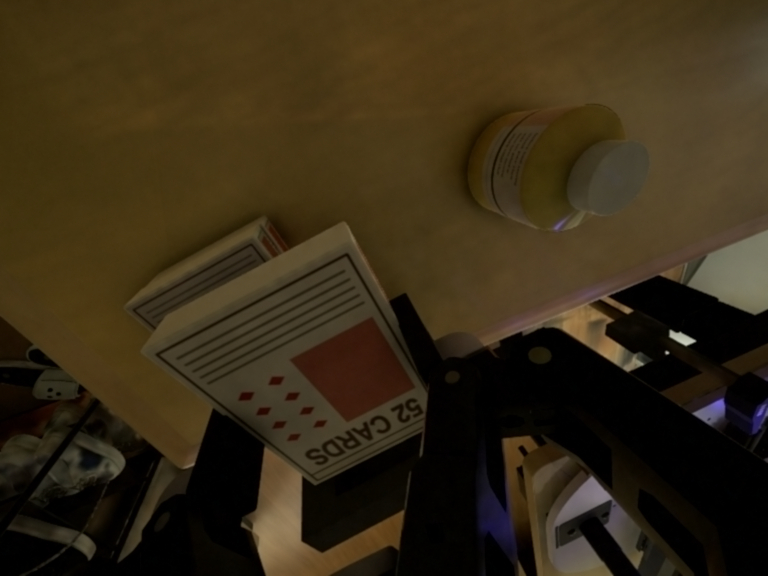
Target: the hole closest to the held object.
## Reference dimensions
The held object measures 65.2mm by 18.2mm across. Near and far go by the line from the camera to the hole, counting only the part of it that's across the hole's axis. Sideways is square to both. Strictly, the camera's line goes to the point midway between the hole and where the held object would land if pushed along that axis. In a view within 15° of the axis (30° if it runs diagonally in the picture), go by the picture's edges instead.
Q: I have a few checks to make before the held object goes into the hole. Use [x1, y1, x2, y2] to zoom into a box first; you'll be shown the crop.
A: [160, 166, 570, 576]
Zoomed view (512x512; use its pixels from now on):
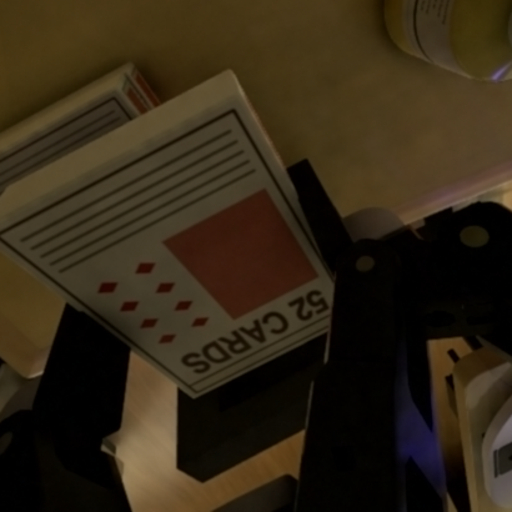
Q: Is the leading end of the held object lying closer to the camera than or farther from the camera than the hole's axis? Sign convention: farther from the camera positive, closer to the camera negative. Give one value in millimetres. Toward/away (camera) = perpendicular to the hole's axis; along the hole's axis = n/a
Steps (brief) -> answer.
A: Leading end at (272, 333), hole at (289, 350)
Gap along the axis ≈ 21.1 mm
Pushed straight in, it lands at (295, 361)
Its miss has a component of 12.1 px closer to the camera
Scale that way ≈ 2.25 px/mm
Offset = 12.1 / 2.25 = 5.4 mm
Final answer: -5.4
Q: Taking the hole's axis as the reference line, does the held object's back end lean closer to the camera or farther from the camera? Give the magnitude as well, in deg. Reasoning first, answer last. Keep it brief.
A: If it were straight, the held object would be seen about 39° from end-on
It's seen about 38° from end-on
Its back end leans 39 - 38 = 1° closer to the camera, so its leading end points farther from the camera
Final answer: 1° closer
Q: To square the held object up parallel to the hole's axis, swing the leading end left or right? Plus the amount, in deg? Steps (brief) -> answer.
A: Leading end at (272, 333)
50 mm back along its center line: (200, 248)
If it were straight, that would be at (198, 247)
The difference has a component of 0.2 px right
At about 3.62 px/mm, that's 0.2 / 3.62 = 0.1 mm
Its back end leans asin(0.1 / 50) = 0° that way
Final answer: 0°
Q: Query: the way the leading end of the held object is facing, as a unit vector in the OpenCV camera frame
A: [0.41, 0.75, 0.52]
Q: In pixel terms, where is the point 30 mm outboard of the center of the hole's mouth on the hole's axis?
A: (255, 310)
